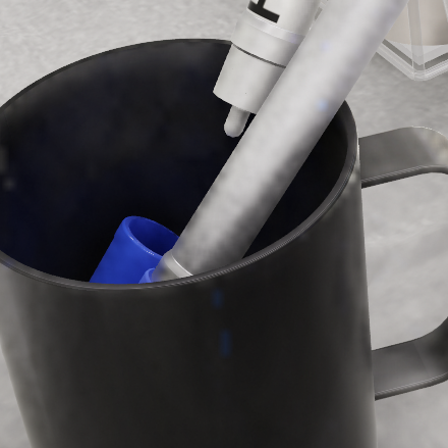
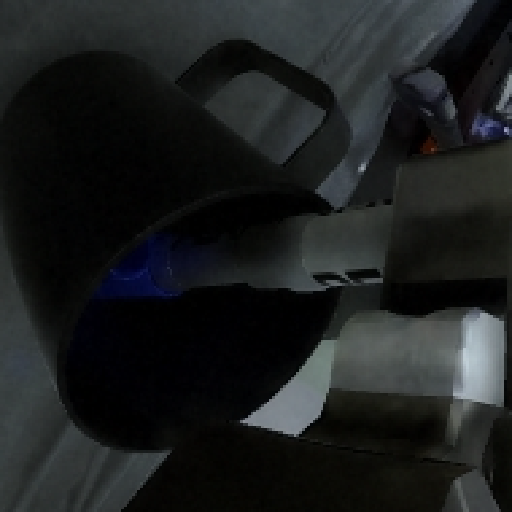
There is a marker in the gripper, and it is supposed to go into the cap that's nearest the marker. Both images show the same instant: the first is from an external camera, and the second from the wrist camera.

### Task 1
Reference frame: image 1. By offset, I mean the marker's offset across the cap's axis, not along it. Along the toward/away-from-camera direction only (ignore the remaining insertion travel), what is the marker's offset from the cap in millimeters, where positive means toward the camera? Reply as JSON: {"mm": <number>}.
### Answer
{"mm": 7.5}
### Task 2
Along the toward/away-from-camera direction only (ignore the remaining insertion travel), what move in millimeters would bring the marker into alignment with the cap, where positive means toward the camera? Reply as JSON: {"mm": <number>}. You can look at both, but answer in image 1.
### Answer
{"mm": -7.5}
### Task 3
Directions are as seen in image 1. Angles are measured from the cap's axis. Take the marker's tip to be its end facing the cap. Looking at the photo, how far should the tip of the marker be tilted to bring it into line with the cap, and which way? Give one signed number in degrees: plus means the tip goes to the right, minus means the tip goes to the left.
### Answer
-9°
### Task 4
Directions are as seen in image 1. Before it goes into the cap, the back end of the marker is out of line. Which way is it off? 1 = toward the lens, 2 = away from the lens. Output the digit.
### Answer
2
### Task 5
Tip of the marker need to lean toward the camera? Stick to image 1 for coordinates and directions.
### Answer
No
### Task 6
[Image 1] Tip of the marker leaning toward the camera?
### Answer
Yes
